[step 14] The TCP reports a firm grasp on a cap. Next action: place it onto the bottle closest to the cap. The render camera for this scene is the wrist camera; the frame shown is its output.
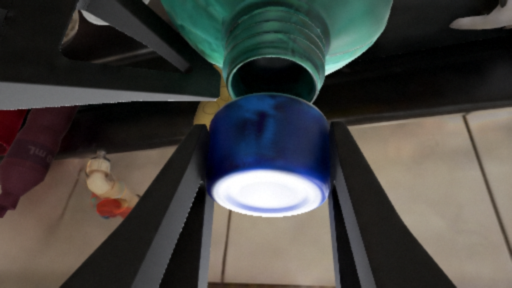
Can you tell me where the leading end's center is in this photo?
(269, 132)

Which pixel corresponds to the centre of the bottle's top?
(272, 89)

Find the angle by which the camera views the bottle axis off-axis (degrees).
48°

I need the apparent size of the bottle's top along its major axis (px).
95 px

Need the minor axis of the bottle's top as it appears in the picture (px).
64 px

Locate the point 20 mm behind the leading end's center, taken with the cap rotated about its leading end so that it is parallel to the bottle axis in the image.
(265, 196)

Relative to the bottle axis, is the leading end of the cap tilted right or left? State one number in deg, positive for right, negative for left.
-1

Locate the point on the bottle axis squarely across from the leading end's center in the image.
(270, 117)

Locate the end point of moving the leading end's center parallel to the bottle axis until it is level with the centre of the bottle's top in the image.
(271, 105)

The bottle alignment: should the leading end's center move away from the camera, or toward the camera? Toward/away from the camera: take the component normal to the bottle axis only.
toward

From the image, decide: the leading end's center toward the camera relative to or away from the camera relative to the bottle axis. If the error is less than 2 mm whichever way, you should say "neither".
away

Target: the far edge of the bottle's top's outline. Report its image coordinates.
(270, 117)

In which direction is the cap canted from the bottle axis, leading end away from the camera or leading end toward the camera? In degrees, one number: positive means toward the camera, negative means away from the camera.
-2

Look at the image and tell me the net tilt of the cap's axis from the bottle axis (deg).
2°

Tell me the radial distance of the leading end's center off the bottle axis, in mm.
7 mm
